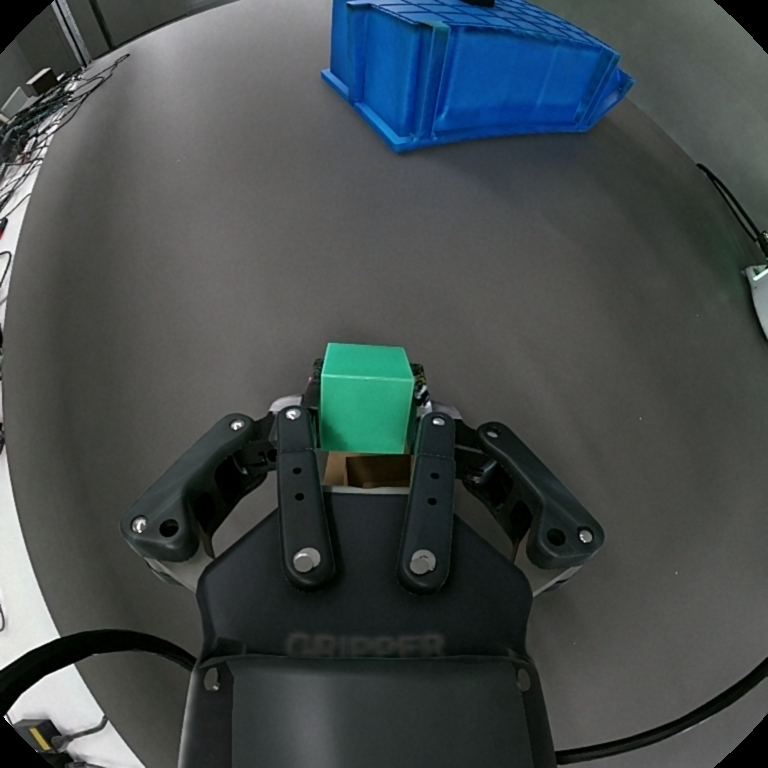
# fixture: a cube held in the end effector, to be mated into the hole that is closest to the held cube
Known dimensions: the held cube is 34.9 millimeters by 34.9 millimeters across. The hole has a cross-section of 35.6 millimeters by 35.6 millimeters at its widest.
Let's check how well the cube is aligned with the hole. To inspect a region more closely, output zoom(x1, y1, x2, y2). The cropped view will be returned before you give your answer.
zoom(260, 330, 490, 560)
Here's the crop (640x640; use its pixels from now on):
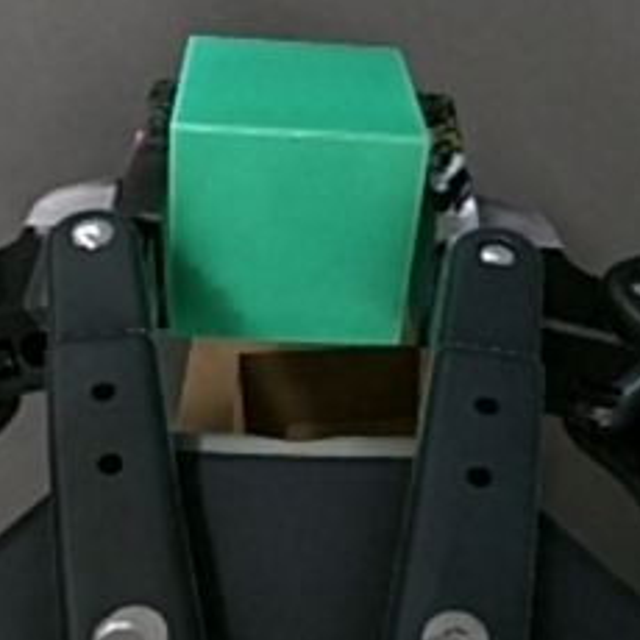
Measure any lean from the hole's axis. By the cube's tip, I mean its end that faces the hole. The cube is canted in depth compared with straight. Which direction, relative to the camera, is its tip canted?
Away from the camera
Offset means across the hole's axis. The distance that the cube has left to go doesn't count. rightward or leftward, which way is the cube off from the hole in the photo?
leftward
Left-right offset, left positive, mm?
8 mm
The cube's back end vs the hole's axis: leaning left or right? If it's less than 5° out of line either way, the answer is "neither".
Right
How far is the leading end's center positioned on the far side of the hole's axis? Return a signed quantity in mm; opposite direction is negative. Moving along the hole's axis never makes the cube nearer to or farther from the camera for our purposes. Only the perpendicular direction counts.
-5
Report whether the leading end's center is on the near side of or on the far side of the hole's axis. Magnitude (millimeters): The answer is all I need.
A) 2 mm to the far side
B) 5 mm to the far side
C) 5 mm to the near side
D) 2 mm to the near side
C
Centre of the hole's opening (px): (333, 394)
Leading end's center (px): (282, 278)
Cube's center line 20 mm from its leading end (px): (291, 170)
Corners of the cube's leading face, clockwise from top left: (184, 218), (377, 228), (399, 346), (167, 337)
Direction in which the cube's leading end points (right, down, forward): [-0.10, 0.89, 0.44]
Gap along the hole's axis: 25 mm
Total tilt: 12°
